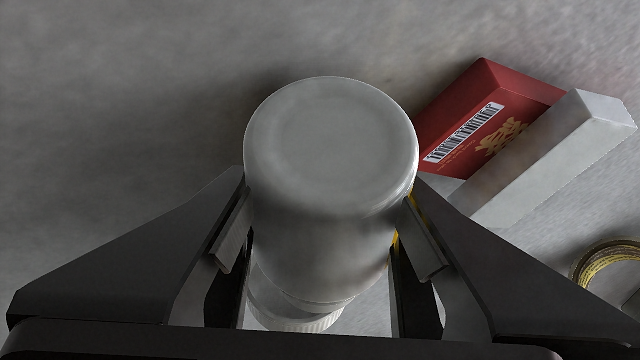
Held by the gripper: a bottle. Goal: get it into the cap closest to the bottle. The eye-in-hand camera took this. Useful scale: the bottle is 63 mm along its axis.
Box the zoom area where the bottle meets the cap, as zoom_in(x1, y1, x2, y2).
zoom_in(190, 0, 540, 350)
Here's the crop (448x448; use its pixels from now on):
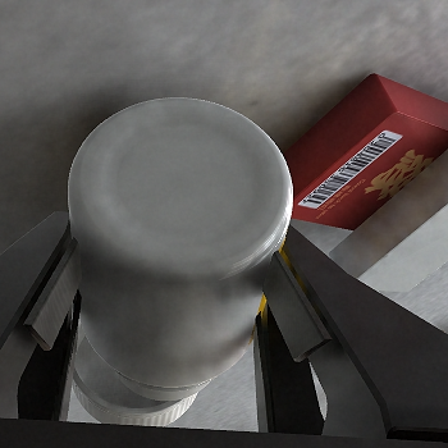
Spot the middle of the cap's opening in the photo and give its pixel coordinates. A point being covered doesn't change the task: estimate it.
(137, 345)
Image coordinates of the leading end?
(165, 347)
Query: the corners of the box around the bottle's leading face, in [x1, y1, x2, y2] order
[108, 297, 222, 401]
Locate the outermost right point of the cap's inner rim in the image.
(203, 350)
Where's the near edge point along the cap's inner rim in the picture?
(131, 408)
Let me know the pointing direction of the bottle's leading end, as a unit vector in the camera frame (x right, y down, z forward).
[-0.04, 0.54, 0.84]
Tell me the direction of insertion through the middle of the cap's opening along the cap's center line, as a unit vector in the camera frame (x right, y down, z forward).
[-0.05, 0.53, 0.85]
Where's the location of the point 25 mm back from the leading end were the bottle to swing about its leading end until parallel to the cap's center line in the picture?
(171, 293)
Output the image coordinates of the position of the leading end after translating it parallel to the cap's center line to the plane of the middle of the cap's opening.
(164, 359)
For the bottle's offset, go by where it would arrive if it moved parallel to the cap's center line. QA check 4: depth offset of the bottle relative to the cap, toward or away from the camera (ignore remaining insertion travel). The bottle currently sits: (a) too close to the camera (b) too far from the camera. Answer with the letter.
a
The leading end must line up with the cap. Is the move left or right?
left
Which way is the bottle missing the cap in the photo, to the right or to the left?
It's missing it to the right.
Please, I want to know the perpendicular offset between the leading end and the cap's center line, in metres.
0.0069
